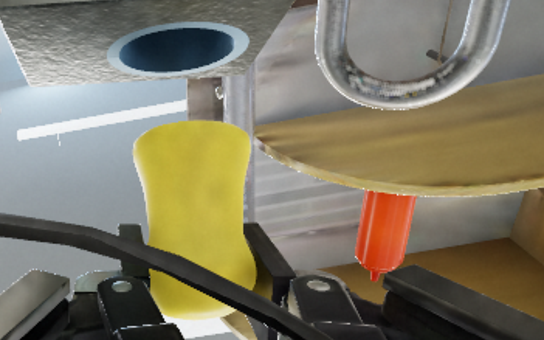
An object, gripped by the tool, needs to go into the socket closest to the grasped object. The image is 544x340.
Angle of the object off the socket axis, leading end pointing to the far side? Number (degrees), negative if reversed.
7
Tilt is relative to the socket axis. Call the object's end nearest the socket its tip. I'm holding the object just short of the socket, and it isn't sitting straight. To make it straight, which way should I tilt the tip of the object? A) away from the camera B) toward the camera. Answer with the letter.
B
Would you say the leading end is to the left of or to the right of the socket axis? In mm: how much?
Right, 2.7 mm
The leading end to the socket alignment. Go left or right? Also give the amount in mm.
Left, 2.7 mm
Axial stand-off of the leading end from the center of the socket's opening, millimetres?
26.6 mm
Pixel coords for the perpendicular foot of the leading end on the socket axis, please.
(179, 139)
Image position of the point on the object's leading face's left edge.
(132, 143)
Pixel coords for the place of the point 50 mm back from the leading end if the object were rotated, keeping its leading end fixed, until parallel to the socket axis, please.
(198, 312)
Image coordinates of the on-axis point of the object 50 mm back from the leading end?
(197, 313)
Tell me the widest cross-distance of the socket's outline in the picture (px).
117 px
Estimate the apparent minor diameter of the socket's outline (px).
43 px
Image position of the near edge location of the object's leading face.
(188, 118)
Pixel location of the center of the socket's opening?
(175, 52)
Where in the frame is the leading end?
(189, 139)
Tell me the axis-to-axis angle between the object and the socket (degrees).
7°
